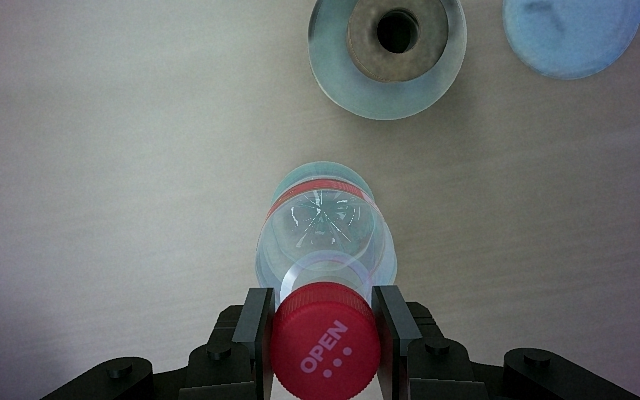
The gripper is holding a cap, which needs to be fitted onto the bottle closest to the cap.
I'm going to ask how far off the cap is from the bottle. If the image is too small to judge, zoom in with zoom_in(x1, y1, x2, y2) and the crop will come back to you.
zoom_in(220, 190, 430, 400)
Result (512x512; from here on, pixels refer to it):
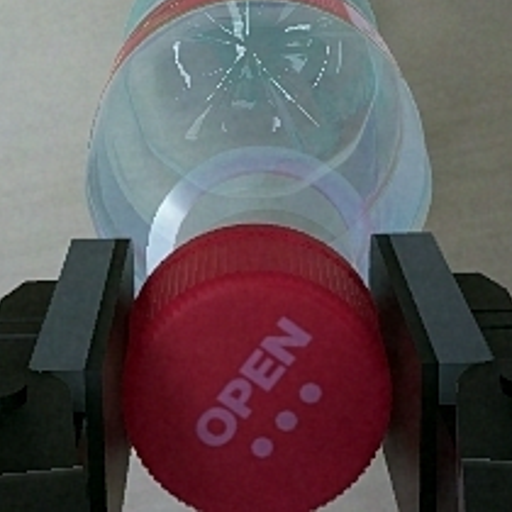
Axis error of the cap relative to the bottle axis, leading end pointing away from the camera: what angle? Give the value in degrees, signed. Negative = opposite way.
0.6
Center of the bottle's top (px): (262, 260)
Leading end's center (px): (254, 344)
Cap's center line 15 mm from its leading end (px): (257, 404)
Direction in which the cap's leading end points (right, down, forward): [-0.02, -0.18, 0.98]
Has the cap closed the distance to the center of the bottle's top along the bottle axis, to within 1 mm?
No
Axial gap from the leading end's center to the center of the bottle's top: 0.0324 m
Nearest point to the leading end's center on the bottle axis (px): (268, 363)
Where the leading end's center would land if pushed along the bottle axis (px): (250, 244)
